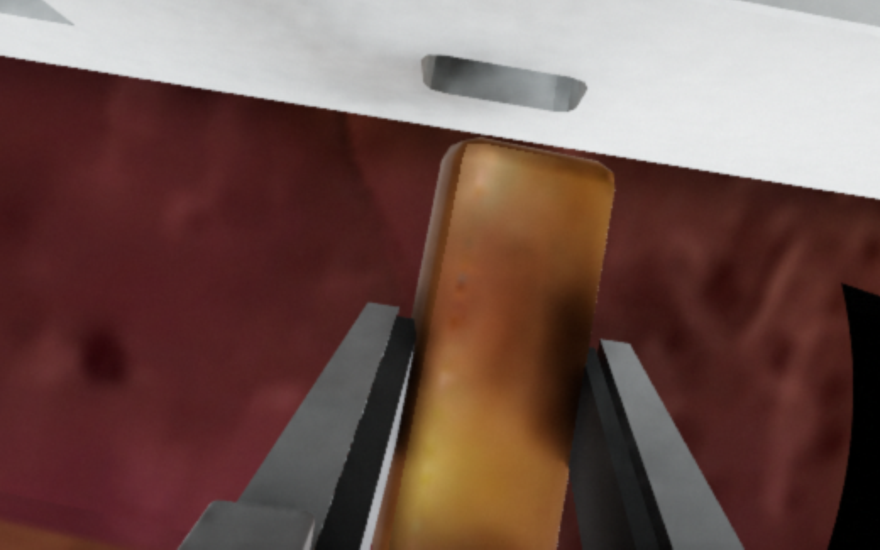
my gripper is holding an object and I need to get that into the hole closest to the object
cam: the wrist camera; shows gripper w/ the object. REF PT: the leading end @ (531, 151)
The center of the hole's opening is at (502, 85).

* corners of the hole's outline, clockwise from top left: (419, 50), (592, 80), (572, 114), (424, 89)
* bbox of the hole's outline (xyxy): [419, 50, 592, 114]
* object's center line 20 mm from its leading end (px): (504, 302)
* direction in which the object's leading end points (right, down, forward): [0.17, -0.98, 0.12]

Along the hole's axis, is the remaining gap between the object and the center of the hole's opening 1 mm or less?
no
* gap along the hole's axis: 11 mm
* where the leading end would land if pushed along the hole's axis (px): (541, 76)
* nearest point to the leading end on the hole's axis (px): (491, 156)

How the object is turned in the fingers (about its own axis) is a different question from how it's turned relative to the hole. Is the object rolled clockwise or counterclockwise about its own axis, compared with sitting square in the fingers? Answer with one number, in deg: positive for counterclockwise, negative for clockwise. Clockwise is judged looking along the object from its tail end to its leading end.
-10.3

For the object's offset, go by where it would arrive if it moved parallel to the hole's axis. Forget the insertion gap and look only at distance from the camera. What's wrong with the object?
Too close to the camera.

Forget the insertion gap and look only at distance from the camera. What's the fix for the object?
Move it away from the camera.

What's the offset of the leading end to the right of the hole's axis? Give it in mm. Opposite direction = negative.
5

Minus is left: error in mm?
5 mm

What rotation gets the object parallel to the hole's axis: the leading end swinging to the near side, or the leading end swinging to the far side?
far side

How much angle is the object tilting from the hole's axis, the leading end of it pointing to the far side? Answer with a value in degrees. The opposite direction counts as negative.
-7.8

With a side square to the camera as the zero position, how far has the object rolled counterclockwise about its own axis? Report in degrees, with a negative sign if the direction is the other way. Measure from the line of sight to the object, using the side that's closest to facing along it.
-14.8

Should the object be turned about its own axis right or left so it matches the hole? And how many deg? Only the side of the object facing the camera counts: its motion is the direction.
left, 10.7 degrees

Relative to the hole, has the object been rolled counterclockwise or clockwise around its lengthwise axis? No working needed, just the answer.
clockwise

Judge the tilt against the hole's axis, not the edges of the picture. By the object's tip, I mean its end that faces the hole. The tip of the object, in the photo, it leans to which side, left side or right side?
right

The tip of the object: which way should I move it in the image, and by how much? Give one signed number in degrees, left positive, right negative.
1.5°
